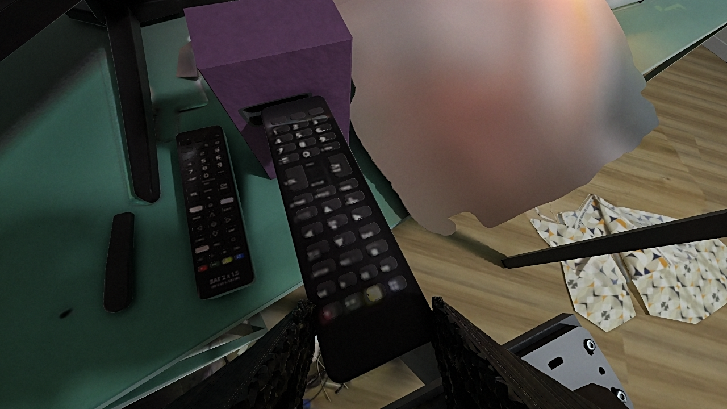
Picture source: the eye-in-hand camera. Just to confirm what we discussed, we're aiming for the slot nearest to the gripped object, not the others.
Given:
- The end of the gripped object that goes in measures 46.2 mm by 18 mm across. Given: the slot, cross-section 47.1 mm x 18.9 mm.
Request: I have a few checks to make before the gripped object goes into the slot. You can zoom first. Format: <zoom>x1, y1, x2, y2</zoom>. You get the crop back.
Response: <zoom>140, 10, 460, 330</zoom>
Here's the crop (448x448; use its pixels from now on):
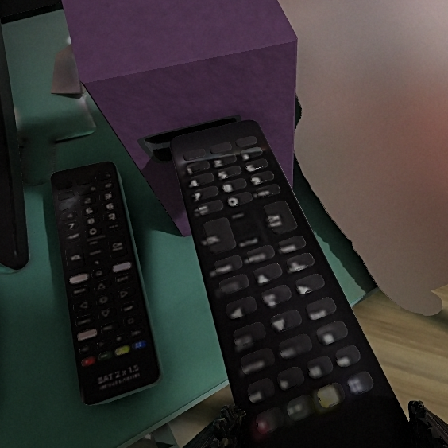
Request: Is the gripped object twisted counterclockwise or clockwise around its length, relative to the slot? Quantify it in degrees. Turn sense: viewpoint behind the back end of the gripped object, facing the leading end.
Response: Counterclockwise, 1°
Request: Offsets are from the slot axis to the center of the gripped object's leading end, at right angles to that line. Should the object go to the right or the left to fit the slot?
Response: It should go to the left.
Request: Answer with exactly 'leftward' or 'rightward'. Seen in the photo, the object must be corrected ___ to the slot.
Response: leftward
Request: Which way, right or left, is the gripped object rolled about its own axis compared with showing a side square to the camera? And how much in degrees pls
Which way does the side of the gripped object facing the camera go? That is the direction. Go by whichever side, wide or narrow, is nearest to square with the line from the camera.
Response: Right, 3°
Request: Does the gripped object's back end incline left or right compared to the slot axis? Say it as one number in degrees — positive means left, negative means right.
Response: 1
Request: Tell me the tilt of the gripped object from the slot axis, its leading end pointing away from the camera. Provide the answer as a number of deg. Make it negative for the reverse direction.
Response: 12
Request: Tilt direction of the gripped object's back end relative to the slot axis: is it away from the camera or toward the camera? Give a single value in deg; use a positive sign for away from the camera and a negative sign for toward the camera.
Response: -12
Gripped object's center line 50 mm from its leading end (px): [240, 205]
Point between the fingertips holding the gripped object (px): [325, 422]
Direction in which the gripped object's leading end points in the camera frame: [-0.37, -0.79, 0.49]
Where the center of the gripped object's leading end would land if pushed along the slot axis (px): [214, 134]
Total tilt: 12°
